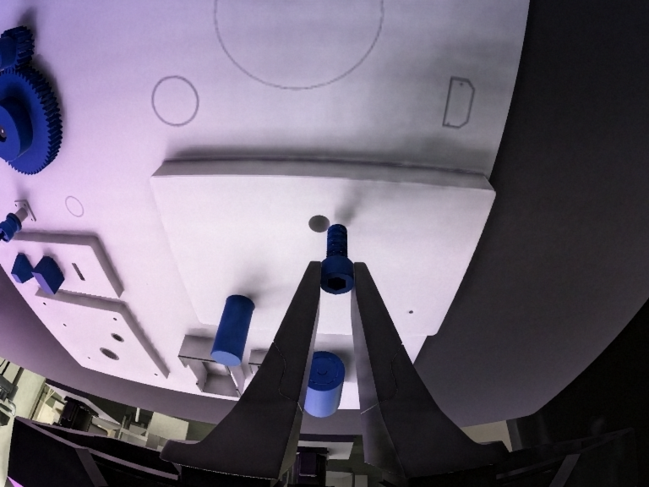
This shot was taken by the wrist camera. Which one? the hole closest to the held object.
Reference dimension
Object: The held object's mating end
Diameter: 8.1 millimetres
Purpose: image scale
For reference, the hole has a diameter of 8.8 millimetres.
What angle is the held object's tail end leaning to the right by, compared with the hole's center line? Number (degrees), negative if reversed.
0

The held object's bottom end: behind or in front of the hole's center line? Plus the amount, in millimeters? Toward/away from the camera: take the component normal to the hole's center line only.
in front, 0.7 mm

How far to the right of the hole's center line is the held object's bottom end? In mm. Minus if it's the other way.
+7.6

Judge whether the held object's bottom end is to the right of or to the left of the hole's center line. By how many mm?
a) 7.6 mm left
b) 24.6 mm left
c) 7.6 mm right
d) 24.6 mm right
c

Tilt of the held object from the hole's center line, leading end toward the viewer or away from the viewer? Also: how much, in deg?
toward, 3 degrees

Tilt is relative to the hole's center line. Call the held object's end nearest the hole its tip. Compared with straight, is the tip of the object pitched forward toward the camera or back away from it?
The tip is pitched forward toward the camera.

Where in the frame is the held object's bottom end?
(337, 230)

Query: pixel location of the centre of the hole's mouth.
(319, 224)

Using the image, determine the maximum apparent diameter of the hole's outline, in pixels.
21 px

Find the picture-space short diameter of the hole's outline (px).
17 px

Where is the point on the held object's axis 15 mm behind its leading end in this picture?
(337, 256)

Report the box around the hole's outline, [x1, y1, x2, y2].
[308, 215, 329, 232]

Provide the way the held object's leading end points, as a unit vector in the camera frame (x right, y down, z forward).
[0.03, -0.69, 0.73]

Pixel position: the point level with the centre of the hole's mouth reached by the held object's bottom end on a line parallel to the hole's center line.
(337, 223)

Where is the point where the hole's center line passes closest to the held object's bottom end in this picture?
(318, 231)
